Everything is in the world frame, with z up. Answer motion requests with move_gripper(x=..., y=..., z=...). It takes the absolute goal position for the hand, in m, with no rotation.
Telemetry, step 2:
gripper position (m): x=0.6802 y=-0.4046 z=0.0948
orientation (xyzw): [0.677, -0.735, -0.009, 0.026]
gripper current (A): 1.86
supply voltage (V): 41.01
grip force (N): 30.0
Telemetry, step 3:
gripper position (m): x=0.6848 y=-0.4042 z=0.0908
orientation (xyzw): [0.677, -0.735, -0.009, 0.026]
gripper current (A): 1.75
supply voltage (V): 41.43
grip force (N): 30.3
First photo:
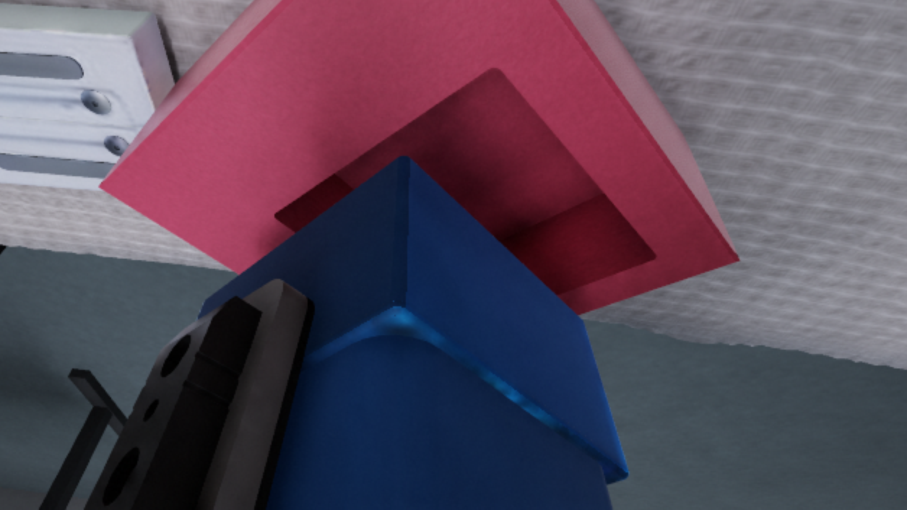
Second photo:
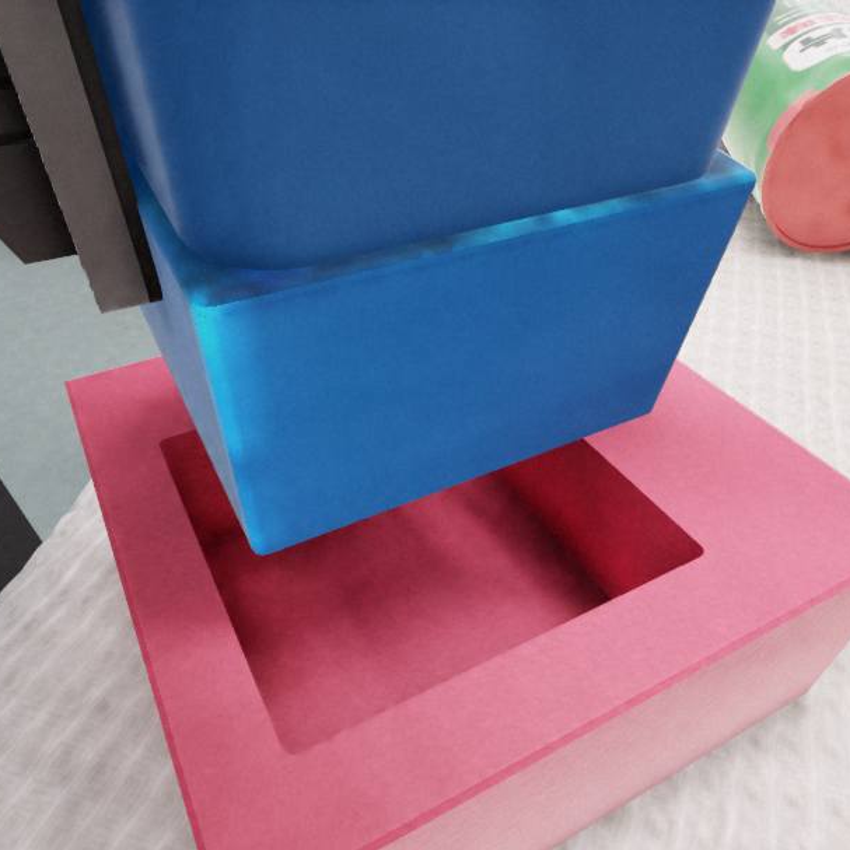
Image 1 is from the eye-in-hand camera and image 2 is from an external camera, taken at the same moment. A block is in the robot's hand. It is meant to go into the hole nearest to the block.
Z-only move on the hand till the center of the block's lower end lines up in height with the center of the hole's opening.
move_gripper(x=0.6848, y=-0.4042, z=0.0726)

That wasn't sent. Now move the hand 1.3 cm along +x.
move_gripper(x=0.6978, y=-0.4042, z=0.0908)

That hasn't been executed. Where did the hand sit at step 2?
x=0.6802 y=-0.4046 z=0.0948

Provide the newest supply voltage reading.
41.43 V
